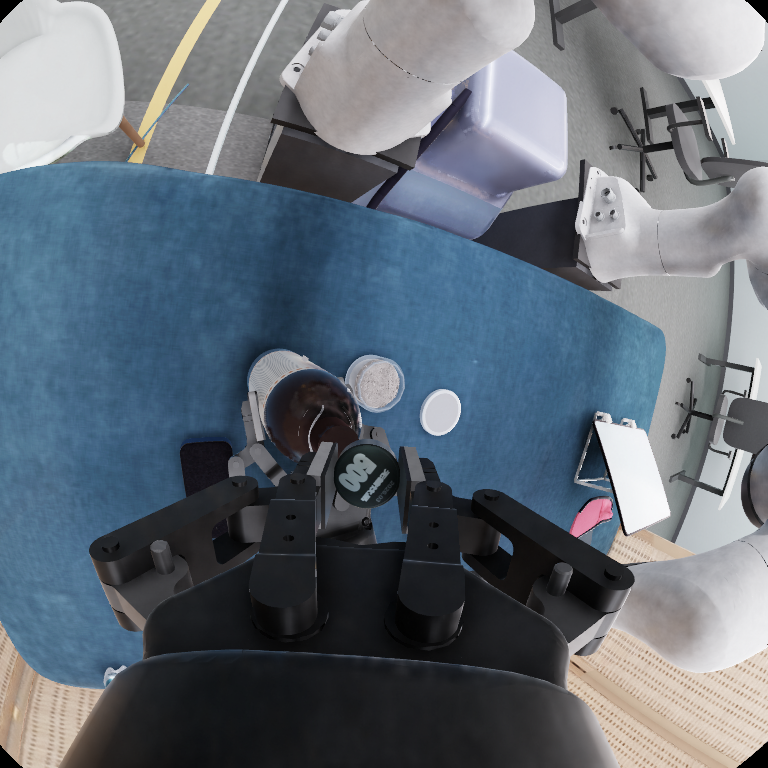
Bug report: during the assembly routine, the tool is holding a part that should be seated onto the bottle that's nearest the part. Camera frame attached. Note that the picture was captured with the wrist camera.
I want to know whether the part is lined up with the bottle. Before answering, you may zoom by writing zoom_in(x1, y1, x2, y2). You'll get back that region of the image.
zoom_in(290, 380, 430, 520)
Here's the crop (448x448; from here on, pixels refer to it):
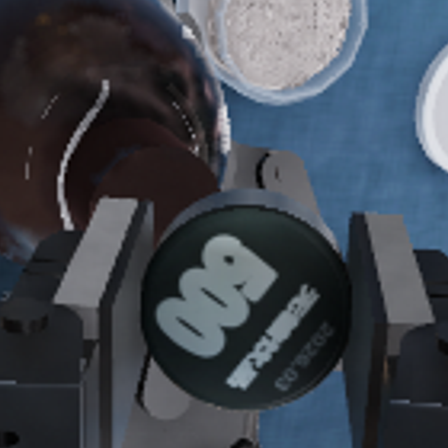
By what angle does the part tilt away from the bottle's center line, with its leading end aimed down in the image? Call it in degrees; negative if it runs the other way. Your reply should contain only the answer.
13
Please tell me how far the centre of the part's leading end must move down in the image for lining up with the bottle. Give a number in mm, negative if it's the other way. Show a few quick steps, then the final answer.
Leading end at (248, 284), bottle at (156, 212)
Gap along the axis ≈ 37.4 mm
Pushed straight on, it lands at (158, 197)
Its miss has a component of 15.2 px up in the image
Scale that way ≈ 5.45 px/mm
Offset = 15.2 / 5.45 = 2.8 mm
=> 2.8
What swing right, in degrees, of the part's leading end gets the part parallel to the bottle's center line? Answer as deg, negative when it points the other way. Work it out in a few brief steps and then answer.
Leading end at (248, 284)
10 mm back along its center line: (246, 302)
If it were straight, that would be at (278, 314)
The difference has a component of 28.5 px left
At about 6.96 px/mm, that's 28.5 / 6.96 = 4.1 mm
Its rear end leans asin(4.1 / 10) = 24° that way, so its leading end points right
=> -24
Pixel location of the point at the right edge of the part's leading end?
(346, 274)
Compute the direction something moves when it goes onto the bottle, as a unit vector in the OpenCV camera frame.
[-0.44, -0.20, 0.87]
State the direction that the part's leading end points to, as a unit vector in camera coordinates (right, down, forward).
[-0.03, 0.00, 1.00]
